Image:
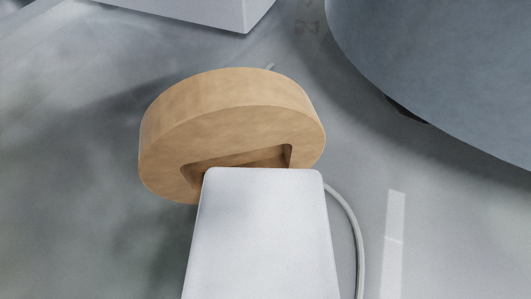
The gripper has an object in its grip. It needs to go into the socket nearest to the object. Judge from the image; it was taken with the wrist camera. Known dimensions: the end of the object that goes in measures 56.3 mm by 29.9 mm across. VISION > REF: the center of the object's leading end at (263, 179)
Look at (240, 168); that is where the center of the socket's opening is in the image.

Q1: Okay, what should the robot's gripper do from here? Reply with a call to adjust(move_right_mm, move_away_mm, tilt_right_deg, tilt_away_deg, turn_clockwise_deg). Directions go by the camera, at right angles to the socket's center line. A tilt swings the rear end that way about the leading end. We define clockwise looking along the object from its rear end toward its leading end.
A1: adjust(-10.8, 2.6, 15, 4, -1)
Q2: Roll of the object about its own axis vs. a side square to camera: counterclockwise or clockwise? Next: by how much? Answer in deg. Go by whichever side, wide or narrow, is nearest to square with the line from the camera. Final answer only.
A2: 0°
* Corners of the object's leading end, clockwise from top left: (207, 164), (319, 166), (309, 191), (216, 189)
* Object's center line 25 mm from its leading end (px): (262, 227)
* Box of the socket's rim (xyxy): [176, 141, 293, 192]
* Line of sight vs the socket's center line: 62°
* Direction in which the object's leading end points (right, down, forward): [0.01, -0.81, 0.59]
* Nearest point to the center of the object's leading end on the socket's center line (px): (243, 186)
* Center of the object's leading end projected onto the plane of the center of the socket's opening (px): (258, 161)
